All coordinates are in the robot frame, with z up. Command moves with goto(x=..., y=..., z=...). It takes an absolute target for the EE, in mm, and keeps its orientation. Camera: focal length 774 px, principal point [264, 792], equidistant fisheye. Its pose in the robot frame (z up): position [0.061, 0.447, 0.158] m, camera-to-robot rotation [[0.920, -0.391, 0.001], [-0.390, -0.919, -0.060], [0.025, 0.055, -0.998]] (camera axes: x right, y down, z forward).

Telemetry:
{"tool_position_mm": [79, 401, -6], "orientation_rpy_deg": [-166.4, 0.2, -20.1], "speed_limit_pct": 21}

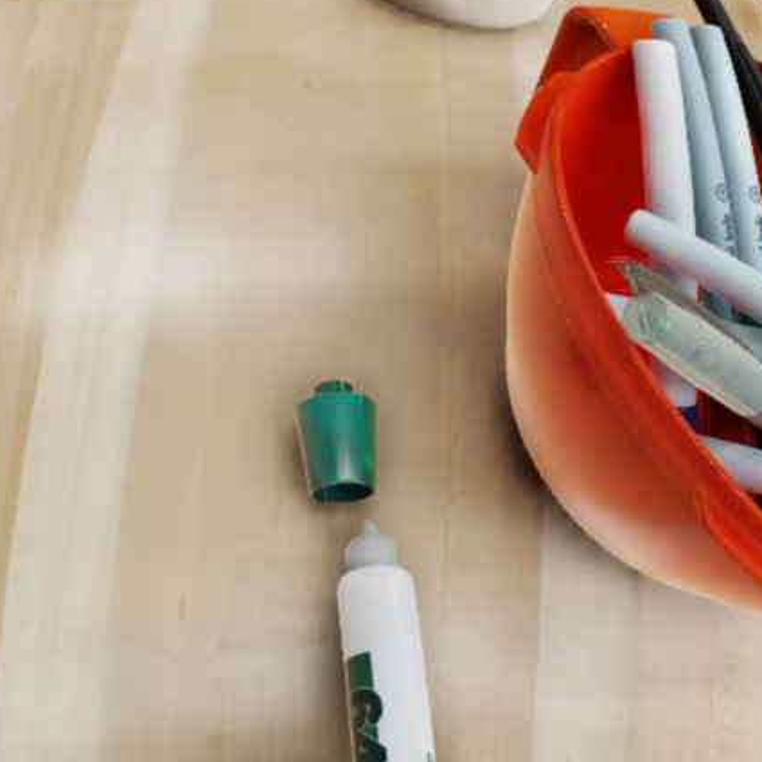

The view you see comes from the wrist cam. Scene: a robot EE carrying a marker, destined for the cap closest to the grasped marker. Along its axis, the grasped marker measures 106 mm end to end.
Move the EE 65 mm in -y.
goto(x=79, y=336, z=-6)
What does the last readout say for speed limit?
21%
